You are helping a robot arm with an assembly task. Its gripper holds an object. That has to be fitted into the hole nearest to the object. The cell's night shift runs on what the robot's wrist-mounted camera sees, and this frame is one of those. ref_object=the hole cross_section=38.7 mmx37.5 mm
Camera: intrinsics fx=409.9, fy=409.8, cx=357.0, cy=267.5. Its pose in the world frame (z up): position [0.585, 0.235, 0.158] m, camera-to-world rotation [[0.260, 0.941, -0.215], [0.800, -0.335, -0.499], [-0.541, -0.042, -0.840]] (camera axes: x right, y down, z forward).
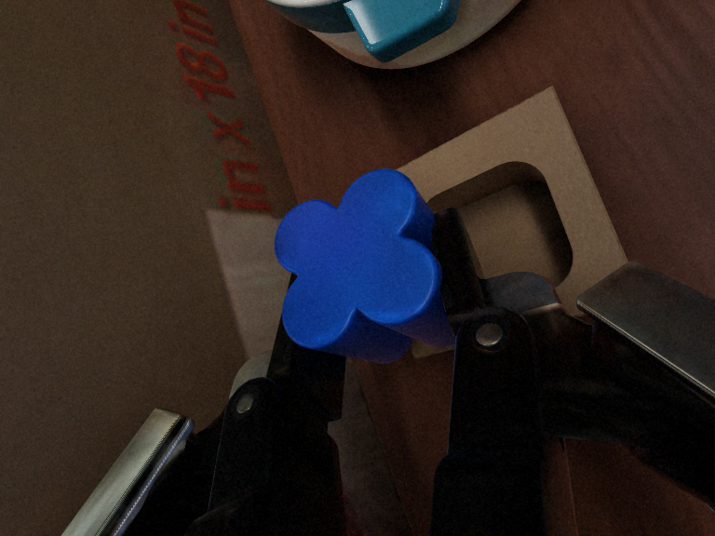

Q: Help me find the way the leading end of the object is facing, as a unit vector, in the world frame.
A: [0.19, -0.18, -0.97]
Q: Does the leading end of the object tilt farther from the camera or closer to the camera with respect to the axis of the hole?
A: farther
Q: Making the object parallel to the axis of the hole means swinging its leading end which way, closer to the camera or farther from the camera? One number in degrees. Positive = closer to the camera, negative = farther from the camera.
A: 5
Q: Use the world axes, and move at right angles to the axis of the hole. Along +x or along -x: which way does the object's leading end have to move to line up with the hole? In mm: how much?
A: -x, 8.5 mm
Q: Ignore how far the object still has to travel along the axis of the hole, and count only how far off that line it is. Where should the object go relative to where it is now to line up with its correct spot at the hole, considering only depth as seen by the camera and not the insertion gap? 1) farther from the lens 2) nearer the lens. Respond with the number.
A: 2
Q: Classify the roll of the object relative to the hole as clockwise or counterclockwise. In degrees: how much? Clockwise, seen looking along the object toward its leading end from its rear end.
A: counterclockwise, 1°
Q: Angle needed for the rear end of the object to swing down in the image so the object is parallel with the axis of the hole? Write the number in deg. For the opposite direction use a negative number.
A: 14
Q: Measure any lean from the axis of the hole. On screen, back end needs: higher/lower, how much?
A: Lower, 14°
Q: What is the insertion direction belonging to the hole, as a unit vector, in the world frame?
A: [0.00, 0.00, -1.00]
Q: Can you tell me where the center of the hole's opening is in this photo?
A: [487, 239]
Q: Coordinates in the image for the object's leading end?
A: [406, 296]
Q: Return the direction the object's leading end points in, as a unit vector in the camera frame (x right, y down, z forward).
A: [0.43, 0.28, 0.86]
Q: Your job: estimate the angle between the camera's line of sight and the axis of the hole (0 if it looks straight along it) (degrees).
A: 16°
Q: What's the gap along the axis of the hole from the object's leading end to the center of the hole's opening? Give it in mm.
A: 6.8 mm
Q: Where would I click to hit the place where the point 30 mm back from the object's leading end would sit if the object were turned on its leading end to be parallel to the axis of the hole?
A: [349, 298]
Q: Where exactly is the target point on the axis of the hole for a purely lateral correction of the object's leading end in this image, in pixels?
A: [480, 237]
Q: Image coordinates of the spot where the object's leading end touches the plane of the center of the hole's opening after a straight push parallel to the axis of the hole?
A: [415, 296]
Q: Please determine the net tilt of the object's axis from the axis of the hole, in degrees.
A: 15°
